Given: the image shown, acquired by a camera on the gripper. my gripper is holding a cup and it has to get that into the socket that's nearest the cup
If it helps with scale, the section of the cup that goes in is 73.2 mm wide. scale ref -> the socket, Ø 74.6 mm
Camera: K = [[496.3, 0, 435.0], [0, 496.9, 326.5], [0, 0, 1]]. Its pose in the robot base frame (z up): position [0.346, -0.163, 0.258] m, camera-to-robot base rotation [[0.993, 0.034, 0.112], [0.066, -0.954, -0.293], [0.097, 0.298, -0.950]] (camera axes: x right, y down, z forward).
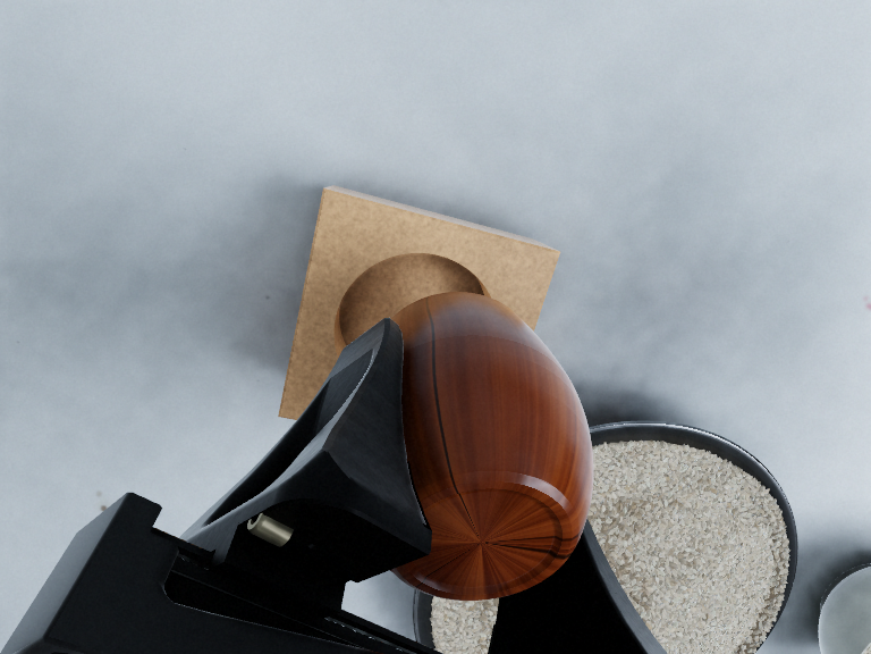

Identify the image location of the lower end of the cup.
(453, 363)
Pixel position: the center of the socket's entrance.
(417, 335)
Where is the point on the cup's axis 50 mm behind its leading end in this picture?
(467, 454)
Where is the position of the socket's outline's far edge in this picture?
(438, 406)
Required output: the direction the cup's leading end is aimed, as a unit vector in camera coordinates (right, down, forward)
[-0.06, -0.50, 0.87]
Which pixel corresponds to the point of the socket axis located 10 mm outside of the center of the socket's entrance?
(419, 342)
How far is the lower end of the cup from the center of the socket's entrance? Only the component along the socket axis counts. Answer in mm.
32.5 mm
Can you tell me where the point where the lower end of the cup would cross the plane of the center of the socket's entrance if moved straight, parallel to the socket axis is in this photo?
(443, 337)
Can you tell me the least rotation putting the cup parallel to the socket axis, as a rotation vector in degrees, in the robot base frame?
[-13, 1, 0]
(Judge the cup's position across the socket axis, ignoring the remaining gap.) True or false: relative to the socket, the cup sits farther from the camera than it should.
True
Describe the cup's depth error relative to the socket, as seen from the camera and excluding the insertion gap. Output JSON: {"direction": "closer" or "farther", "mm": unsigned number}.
{"direction": "farther", "mm": 4.2}
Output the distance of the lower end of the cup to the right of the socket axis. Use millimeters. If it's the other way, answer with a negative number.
11.3
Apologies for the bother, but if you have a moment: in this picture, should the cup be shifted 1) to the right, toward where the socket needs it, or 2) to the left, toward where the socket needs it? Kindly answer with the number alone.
2
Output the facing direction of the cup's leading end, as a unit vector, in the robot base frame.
[0.02, 0.22, -0.98]
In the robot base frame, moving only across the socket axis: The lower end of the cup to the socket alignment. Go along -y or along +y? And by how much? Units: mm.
+y, 0.4 mm
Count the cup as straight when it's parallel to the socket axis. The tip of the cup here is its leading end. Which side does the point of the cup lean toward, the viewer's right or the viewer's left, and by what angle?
The viewer's right, 5°
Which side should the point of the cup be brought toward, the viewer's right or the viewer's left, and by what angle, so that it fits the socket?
The viewer's left, 5°
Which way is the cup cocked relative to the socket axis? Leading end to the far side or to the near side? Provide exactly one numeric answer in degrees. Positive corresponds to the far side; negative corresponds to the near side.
-12
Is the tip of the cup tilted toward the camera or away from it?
toward
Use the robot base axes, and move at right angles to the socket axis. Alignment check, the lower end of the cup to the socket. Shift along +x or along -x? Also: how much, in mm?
-x, 12.1 mm
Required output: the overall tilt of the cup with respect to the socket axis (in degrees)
13°
